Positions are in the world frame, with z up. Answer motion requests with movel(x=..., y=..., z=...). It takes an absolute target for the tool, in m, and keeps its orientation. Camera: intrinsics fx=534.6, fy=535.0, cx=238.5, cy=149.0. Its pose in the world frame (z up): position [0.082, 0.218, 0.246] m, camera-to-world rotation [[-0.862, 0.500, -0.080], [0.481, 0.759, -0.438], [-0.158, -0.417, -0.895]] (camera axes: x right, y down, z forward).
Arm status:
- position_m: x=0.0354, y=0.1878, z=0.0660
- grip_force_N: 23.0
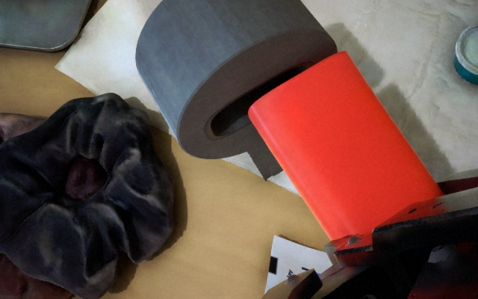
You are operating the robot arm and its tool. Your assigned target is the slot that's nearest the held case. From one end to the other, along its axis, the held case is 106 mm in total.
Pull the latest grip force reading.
23.0 N
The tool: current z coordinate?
0.0660
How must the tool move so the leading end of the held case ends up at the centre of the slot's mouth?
movel(x=0.0489, y=0.1832, z=0.0607)
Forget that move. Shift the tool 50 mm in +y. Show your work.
Now at x=0.0354, y=0.1878, z=0.0660
Move by x=0.0000, y=0.0500, z=0.0000
x: 0.0354 + 0.0000 = 0.0354
y: 0.1878 + 0.0500 = 0.2378
z: 0.0660 + 0.0000 = 0.0660
Final answer: movel(x=0.0354, y=0.2378, z=0.0660)
